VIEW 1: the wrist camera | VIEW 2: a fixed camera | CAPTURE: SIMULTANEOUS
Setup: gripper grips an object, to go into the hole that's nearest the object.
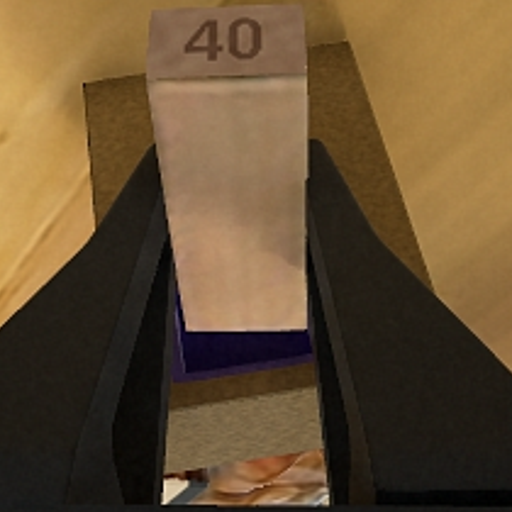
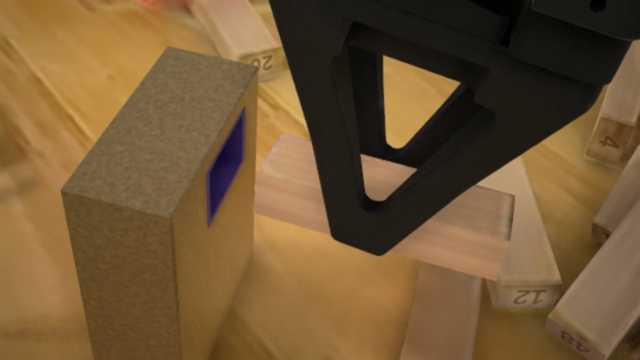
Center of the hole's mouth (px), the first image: (244, 320)
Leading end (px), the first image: (245, 297)
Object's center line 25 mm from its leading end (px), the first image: (239, 217)
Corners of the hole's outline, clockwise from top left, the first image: (171, 290), (301, 269), (321, 352), (183, 374)
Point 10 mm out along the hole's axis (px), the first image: (241, 293)
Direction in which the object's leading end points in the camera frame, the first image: [0.09, 0.70, 0.71]
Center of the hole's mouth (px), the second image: (226, 166)
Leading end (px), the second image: (266, 172)
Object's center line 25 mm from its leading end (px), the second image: (355, 196)
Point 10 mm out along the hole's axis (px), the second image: (261, 174)
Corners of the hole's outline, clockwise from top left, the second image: (242, 113), (241, 160), (210, 220), (209, 172)
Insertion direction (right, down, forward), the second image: [-0.96, -0.23, 0.14]
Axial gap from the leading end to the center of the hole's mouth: 11.8 mm
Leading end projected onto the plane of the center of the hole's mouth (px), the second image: (226, 162)
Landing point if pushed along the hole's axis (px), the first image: (248, 329)
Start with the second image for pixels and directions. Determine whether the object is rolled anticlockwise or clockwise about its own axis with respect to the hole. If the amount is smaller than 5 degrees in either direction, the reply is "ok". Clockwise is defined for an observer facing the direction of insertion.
Clockwise
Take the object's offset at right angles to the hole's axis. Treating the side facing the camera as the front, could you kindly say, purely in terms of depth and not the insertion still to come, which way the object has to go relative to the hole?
Toward the back
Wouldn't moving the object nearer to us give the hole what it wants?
No
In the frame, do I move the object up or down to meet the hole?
down
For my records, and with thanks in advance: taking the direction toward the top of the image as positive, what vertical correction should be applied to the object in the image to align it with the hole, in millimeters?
-1.0 mm
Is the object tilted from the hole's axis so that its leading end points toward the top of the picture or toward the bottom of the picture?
Up
